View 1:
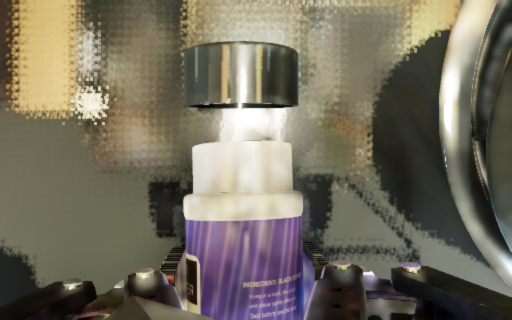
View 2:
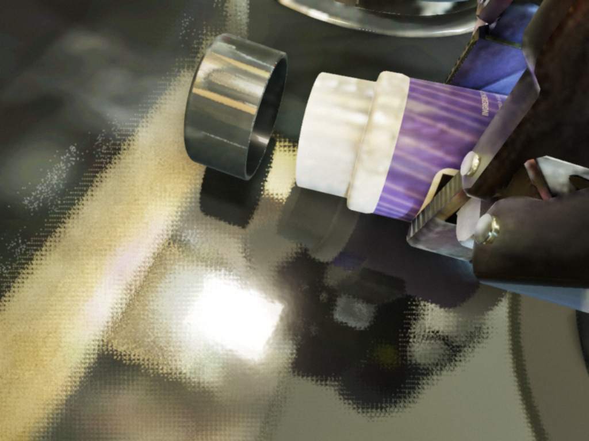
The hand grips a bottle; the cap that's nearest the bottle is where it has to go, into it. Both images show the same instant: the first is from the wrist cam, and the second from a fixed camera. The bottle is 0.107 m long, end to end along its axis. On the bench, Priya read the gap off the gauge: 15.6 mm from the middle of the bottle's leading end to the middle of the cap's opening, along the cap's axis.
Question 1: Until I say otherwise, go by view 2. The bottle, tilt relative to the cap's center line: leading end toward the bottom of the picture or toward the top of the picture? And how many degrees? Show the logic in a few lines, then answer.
Leading end at x=310, y=131
30 mm back along its center line: x=397, y=150
If it were straight, that would be at x=392, y=160
The difference has a component of 10.9 px toward the top of the picture
At about 3.08 px/mm, that's 10.9 / 3.08 = 3.5 mm
Its back end leans asin(3.5 / 30) = 7° that way, so its leading end points toward the bottom of the picture
Answer: Down, 7°
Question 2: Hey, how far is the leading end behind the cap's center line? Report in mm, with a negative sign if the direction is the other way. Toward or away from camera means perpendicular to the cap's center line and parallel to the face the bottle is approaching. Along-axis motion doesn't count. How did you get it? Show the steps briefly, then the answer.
View 2: leading end at x=310, y=131, cap at x=266, y=120
View 1: leading end at x=242, y=146, cap at x=241, y=106
Let g be the gap along the axis, d the offset away from view 2's camera, and s the offset downward in view 2
s ≈ -1.2 mm
In view 2 it looks 15.2 mm out along the axis: 0.99 g + 0.16 d = 15.2
In view 1 it looks 0.1 mm across the axis (right is positive): 0.62 d - 0.78 s = 0.1
Solving: g = 15.6 mm, d = -1.3 mm
Answer: -1.3
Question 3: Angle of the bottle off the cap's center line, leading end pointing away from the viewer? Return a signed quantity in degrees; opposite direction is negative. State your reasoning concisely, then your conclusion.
If it were straight, the bottle would be seen about 88° from end-on
It's seen about 81° from end-on
Its back end leans 88 - 81 = 7° toward the viewer, so its leading end points away from the viewer
Answer: 7
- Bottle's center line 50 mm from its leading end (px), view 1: x=245, y=277
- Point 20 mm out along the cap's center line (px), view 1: x=241, y=157
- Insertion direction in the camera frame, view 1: [0.00, -1.00, -0.09]
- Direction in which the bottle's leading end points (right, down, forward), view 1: [-0.03, -1.00, 0.08]
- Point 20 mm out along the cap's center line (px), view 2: x=321, y=139
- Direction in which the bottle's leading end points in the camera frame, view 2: [-0.96, -0.25, 0.14]
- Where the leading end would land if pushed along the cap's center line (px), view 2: x=267, y=116
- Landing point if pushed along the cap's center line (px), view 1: x=242, y=106
